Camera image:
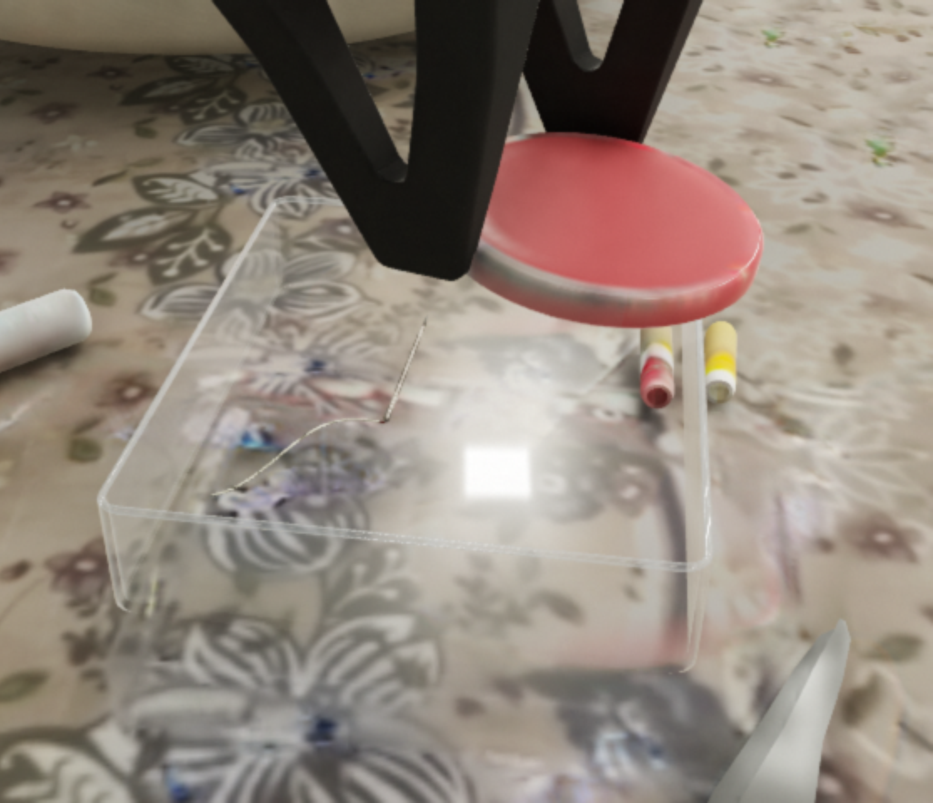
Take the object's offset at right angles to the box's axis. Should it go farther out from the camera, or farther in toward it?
Farther out from the camera, 13 mm.
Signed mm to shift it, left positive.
22 mm
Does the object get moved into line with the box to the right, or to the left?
left
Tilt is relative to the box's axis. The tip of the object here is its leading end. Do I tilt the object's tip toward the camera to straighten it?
Yes.
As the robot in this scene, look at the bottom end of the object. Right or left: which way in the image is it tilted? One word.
left
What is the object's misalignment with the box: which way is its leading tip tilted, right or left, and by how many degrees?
Left, 6 degrees
